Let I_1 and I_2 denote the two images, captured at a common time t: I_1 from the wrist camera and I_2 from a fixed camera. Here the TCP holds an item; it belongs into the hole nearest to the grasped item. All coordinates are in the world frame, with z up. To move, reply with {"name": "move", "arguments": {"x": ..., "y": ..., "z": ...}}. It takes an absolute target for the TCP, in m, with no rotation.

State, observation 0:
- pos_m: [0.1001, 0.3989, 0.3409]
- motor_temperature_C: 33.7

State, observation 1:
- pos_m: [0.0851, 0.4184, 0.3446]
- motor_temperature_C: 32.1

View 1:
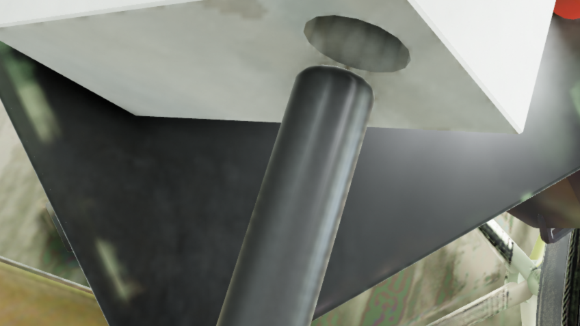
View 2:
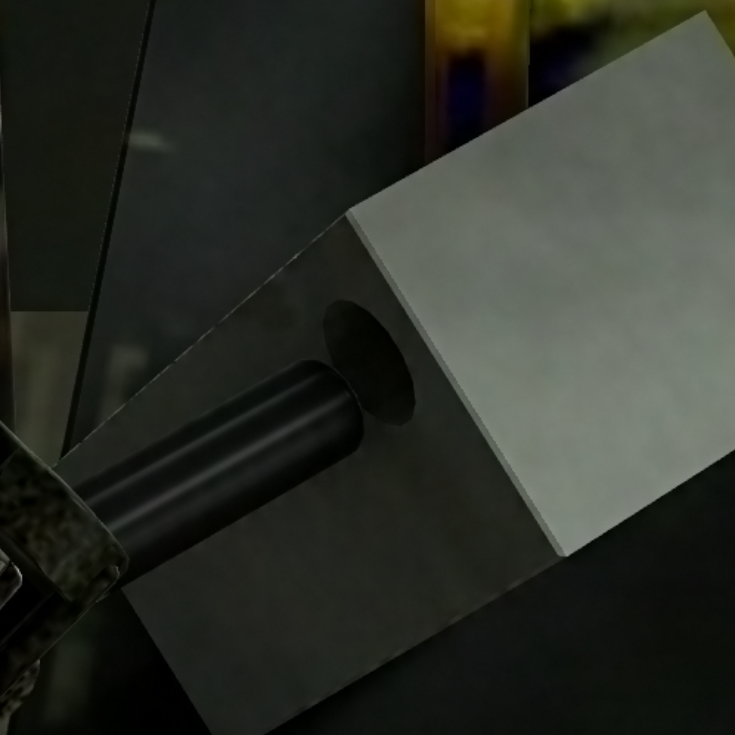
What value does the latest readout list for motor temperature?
32.1 C
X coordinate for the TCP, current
0.0851
